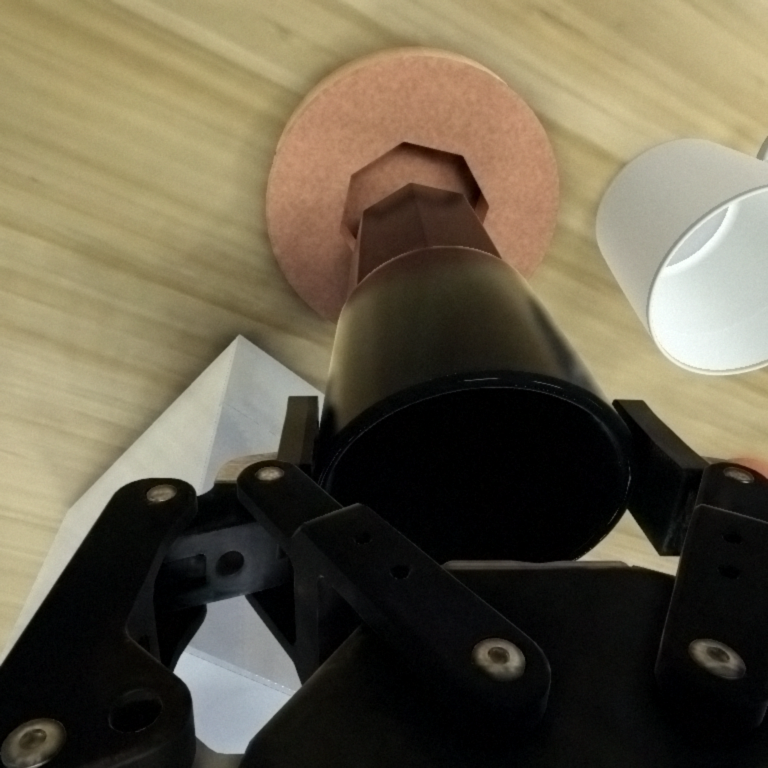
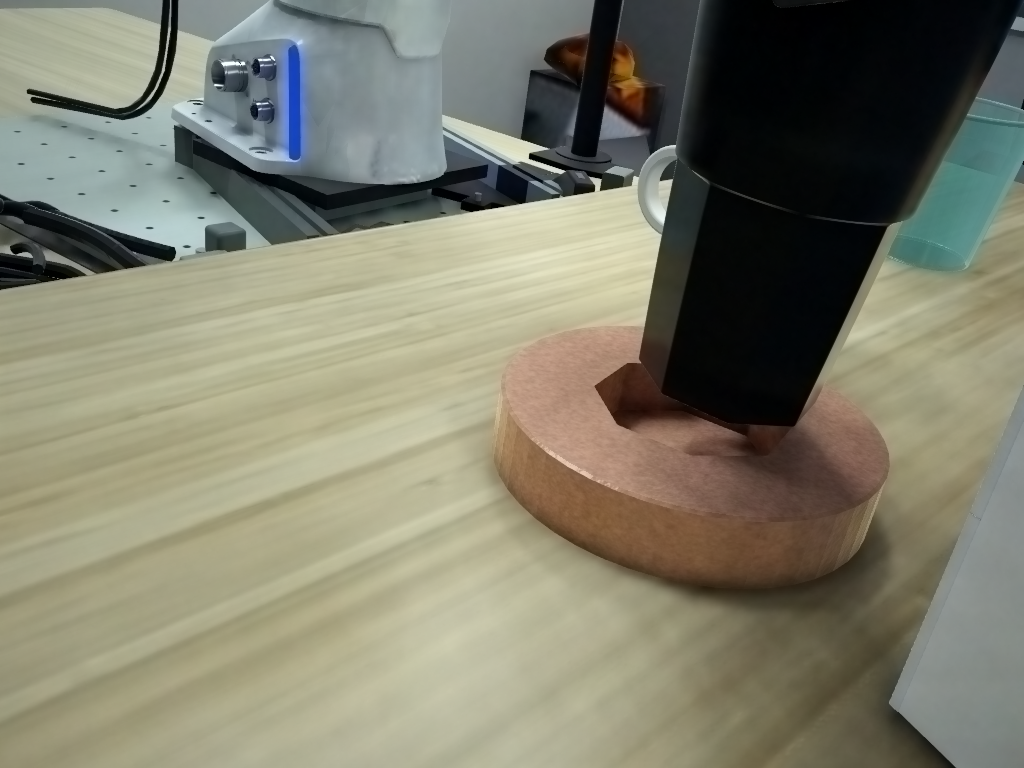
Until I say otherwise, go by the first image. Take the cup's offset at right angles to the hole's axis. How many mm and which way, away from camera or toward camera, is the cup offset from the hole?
7.8 mm away from the camera.

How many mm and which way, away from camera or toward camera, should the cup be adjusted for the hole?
7.8 mm toward the camera.

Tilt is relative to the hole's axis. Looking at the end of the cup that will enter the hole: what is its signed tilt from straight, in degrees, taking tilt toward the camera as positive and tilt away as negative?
2.9°
